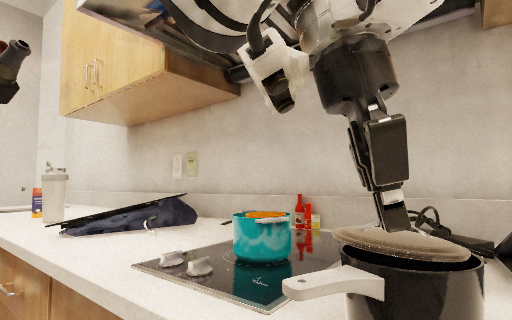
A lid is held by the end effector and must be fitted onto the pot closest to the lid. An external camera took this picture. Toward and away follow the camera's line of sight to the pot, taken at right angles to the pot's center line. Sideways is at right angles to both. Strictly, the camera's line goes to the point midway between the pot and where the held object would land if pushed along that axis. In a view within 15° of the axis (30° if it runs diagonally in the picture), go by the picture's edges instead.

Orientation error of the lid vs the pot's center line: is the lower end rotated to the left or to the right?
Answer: Left

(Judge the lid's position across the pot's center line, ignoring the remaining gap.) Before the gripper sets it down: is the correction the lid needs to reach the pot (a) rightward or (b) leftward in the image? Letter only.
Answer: a

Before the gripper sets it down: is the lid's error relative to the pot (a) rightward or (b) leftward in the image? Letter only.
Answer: b

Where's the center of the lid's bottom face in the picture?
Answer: (394, 244)

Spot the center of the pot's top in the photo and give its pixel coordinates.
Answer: (404, 252)

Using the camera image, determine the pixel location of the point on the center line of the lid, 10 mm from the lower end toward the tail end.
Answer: (394, 233)

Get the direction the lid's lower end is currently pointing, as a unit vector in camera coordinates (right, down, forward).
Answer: [-0.08, 0.99, -0.07]

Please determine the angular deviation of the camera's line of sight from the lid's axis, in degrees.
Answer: 81°

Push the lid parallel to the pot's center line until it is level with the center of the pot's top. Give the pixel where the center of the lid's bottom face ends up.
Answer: (394, 251)

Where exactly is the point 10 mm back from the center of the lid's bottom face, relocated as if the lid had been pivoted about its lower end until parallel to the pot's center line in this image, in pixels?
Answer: (393, 233)

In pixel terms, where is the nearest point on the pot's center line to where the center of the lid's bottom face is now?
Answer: (404, 244)
